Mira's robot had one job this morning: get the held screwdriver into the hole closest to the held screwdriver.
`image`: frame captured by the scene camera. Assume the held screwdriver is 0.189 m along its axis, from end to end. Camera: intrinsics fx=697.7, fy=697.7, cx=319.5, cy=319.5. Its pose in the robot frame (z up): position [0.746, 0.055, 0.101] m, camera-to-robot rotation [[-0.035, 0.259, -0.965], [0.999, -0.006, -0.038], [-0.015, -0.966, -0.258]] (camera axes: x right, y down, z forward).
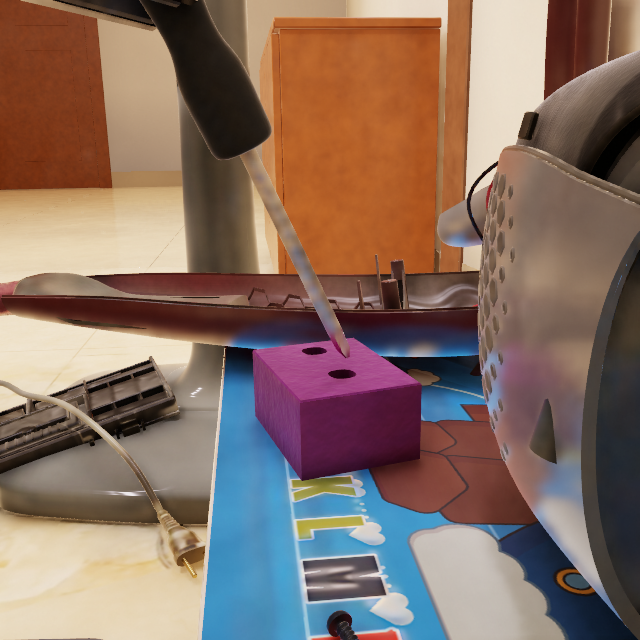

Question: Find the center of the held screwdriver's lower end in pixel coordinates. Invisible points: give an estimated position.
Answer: (347, 357)
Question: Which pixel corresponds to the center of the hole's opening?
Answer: (342, 374)
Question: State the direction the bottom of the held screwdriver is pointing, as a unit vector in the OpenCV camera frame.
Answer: [0.41, 0.82, 0.39]
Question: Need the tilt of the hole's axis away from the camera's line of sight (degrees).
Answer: 71
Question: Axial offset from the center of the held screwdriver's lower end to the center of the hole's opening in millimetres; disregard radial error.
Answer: 5 mm
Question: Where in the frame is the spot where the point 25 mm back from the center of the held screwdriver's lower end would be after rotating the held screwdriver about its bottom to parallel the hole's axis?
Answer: (347, 281)
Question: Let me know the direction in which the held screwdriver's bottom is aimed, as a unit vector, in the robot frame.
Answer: [-0.18, 0.39, -0.90]
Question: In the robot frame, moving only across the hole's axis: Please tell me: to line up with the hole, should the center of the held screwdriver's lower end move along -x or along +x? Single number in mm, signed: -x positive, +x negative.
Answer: -1
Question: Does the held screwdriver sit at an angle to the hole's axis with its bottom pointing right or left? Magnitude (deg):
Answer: 23° right
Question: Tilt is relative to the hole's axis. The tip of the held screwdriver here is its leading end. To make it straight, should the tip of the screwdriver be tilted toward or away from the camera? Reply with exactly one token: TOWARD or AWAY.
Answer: TOWARD
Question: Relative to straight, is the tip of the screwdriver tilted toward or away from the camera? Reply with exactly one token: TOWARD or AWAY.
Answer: AWAY
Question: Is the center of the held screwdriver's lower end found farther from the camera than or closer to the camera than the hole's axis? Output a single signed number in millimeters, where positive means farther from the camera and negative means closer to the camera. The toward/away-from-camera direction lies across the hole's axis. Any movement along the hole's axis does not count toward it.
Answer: +1
